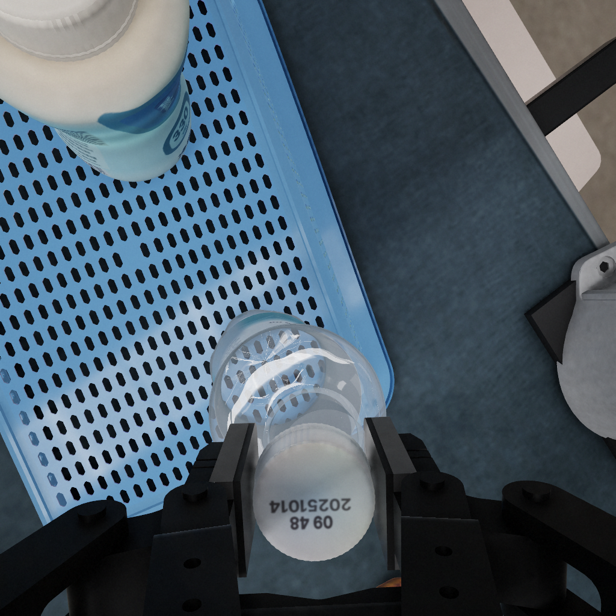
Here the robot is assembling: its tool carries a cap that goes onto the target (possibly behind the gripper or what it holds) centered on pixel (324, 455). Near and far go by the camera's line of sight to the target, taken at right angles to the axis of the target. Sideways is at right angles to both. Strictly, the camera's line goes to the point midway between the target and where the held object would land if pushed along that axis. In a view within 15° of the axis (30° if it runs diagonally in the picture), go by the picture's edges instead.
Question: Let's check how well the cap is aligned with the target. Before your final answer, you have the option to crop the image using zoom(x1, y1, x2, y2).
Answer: zoom(170, 340, 390, 560)
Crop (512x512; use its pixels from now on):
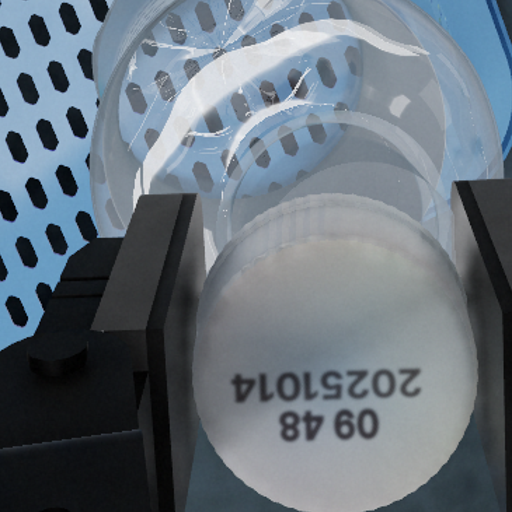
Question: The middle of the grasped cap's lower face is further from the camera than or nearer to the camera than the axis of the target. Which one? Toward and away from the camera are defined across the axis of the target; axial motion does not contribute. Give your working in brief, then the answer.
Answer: Leading end at (333, 327), target at (360, 268)
Gap along the axis ≈ 4.0 mm
Pushed straight on, it lands at (326, 315)
Its miss has a component of 22.7 px further from the camera
Scale that way ≈ 8.33 px/mm
Offset = 22.7 / 8.33 = 2.7 mm
=> further
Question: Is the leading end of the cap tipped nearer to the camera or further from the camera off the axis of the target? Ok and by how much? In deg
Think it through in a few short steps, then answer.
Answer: Leading end at (333, 327)
10 mm back along its center line: (334, 360)
If it were straight, that would be at (351, 362)
The difference has a component of 9.8 px nearer to the camera
At about 9.11 px/mm, that's 9.8 / 9.11 = 1.1 mm
Its tail end leans asin(1.1 / 10) = 6° that way, so its leading end points further from the camera
=> further, 6°
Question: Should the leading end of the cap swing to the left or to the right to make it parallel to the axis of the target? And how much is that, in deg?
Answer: left, 8°
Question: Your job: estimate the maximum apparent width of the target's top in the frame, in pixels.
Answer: 220 px
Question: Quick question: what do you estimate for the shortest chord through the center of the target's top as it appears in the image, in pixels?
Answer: 205 px
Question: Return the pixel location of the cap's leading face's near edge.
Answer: (267, 208)
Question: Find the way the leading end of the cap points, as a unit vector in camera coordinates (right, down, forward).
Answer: [0.00, -0.04, 1.00]
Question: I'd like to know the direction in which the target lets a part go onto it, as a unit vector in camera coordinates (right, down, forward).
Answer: [-0.18, -0.07, 0.98]
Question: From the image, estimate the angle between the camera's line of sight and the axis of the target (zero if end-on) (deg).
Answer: 22°
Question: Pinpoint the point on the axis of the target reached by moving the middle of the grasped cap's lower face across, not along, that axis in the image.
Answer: (367, 279)
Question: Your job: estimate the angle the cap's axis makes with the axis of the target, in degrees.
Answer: 10°
